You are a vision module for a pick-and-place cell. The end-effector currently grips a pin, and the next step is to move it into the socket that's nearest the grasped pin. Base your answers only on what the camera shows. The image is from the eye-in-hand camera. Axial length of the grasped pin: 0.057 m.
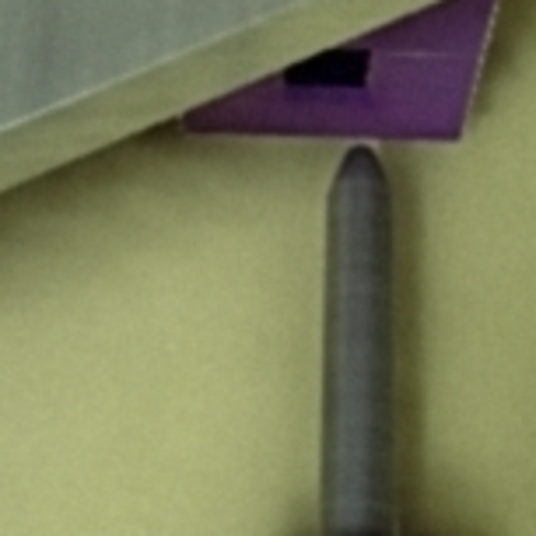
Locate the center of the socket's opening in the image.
(327, 73)
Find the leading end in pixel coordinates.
(360, 147)
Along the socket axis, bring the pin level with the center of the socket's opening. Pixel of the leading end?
(361, 86)
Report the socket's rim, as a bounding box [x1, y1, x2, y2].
[284, 50, 371, 95]
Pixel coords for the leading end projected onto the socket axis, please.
(325, 135)
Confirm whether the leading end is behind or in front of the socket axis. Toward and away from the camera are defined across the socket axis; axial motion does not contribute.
behind
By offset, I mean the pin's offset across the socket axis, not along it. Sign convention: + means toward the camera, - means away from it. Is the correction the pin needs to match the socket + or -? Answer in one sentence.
The correction is +.
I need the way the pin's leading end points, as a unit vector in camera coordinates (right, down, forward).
[0.01, -0.87, 0.49]
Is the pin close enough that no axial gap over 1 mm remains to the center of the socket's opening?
no
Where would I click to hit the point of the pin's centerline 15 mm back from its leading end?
(359, 349)
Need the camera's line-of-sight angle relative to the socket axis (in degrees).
60.0
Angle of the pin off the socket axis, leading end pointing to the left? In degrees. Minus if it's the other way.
0.3
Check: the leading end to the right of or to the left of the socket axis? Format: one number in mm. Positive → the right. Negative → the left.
2
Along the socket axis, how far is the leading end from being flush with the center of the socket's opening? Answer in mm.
5 mm
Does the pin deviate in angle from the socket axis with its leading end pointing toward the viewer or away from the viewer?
toward
